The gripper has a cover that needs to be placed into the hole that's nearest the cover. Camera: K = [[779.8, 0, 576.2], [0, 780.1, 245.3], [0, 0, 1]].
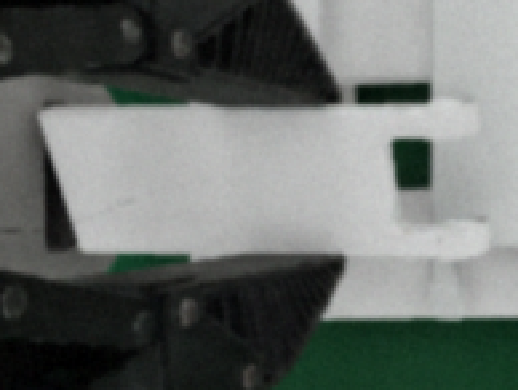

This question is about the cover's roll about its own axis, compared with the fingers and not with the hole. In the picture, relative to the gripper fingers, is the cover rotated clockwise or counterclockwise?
It's rotated counterclockwise.

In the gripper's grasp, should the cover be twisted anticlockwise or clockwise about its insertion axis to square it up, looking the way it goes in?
Clockwise

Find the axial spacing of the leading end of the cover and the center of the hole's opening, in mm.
2.7

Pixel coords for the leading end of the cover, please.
x=69, y=180

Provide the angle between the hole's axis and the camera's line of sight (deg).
51

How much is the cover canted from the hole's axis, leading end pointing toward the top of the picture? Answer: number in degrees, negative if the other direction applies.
0

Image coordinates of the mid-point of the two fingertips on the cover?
x=300, y=183

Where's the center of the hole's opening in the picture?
x=60, y=176

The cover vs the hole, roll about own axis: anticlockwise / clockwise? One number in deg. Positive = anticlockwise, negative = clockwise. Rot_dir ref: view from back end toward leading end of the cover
21

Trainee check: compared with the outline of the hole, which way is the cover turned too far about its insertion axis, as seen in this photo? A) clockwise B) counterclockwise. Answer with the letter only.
B

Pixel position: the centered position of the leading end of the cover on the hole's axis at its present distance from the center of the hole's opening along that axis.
x=70, y=176

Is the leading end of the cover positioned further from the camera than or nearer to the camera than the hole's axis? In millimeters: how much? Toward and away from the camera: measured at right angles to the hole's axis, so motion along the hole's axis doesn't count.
0.2 mm nearer

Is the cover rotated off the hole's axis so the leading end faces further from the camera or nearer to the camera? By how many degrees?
2 degrees further

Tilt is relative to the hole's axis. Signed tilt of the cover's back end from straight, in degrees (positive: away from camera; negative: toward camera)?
-2°

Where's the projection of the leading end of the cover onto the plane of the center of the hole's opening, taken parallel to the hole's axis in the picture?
x=60, y=179

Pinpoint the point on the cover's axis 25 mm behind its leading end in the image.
x=160, y=180
